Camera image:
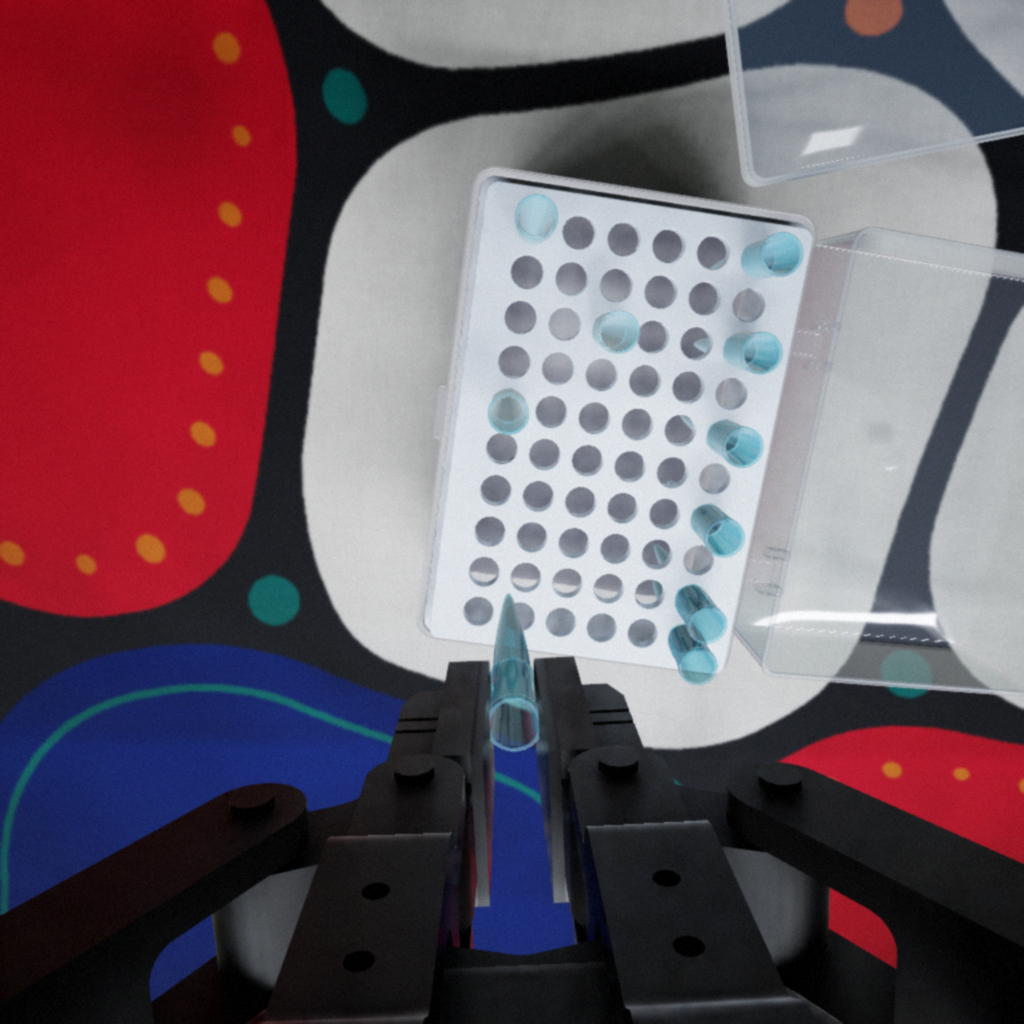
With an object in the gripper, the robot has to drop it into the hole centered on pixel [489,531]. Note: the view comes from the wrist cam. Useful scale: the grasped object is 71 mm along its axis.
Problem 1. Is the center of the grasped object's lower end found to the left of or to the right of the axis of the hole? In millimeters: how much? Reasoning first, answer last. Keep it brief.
Leading end at (508, 596), hole at (489, 531)
Gap along the axis ≈ 16.7 mm
Pushed straight in, it lands at (508, 575)
Its miss has a component of 18.5 px to the right
Scale that way ≈ 4.0 px/mm
Offset = 18.5 / 4.0 = 4.6 mm
Answer: Right, 4.6 mm
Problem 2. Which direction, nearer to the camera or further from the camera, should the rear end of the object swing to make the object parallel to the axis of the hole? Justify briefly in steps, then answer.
Leading end at (508, 596)
50 mm back along its center line: (512, 675)
If it were straight, that would be at (510, 682)
The difference has a component of 7.2 px nearer to the camera
At about 5.19 px/mm, that's 7.2 / 5.19 = 1.4 mm
Its rear end leans asin(1.4 / 50) = 2° that way, so its leading end points further from the camera
Answer: Further
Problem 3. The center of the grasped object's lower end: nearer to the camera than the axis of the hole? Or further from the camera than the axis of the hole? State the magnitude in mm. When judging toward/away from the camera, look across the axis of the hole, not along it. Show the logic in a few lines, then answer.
Leading end at (508, 596), hole at (489, 531)
Gap along the axis ≈ 16.7 mm
Pushed straight in, it lands at (508, 575)
Its miss has a component of 44.0 px further from the camera
Scale that way ≈ 3.86 px/mm
Offset = 44.0 / 3.86 = 11.4 mm
Answer: Further, 11.4 mm
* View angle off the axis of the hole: 14 degrees
